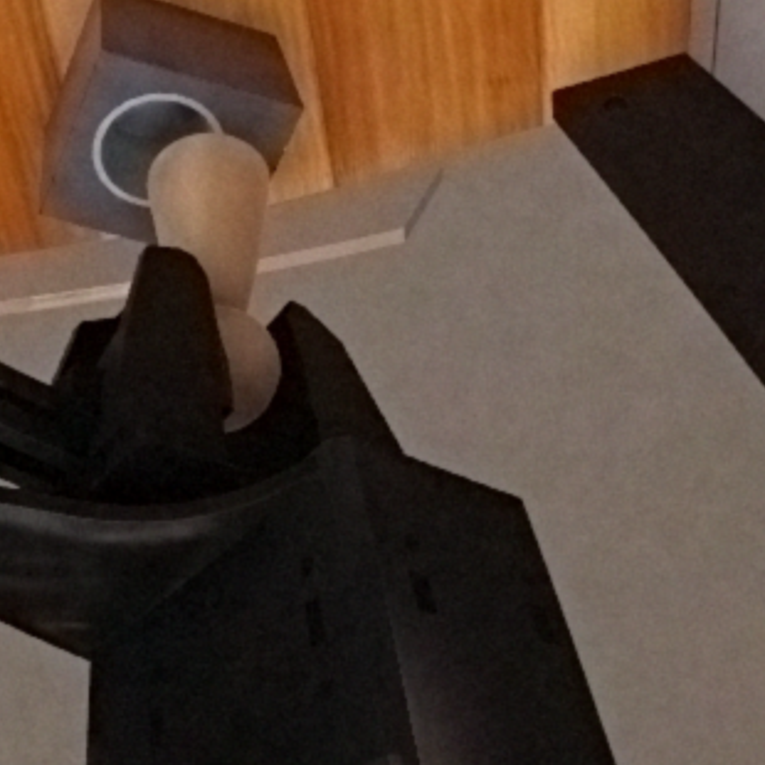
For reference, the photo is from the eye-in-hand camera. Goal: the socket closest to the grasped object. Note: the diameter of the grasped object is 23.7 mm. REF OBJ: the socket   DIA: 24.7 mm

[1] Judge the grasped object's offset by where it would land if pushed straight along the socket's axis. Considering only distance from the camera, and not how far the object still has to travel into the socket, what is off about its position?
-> It is too close to the camera

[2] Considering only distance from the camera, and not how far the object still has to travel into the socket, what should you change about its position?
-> Move it farther from the camera

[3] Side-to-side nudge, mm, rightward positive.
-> -8.8 mm

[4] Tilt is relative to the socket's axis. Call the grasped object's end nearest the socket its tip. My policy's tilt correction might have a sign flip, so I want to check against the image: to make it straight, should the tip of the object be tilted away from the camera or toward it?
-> The tip should be tilted away from the camera.

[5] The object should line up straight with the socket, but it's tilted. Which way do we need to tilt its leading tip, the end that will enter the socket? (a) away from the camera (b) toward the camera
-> a

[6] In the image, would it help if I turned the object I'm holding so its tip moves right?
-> No

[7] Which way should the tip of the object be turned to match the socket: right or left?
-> Left
